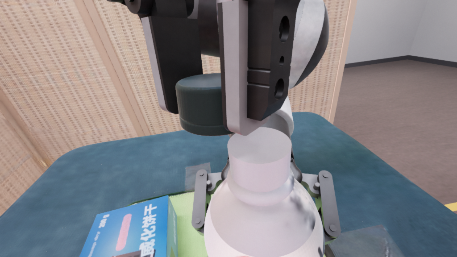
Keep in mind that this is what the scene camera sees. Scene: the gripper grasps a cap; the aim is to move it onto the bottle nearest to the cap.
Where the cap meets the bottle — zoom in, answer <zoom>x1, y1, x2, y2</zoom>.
<zoom>100, 0, 320, 220</zoom>
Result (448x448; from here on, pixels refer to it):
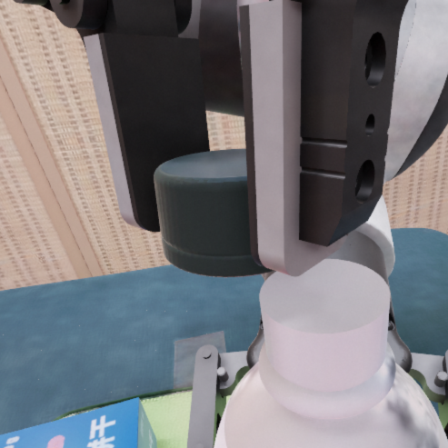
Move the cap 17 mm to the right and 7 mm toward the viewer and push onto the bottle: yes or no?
No. Swing the cap's back end 3° to the left and 4° toward the viewer, pivoting on its leading end. Then make that move, and guide it straight on.
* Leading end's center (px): [239, 243]
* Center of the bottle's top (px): [322, 290]
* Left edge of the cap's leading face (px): [165, 246]
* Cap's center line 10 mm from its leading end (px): [235, 198]
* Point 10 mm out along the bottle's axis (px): [321, 248]
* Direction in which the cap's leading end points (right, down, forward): [0.05, 0.90, 0.43]
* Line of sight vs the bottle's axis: 56°
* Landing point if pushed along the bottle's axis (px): [244, 280]
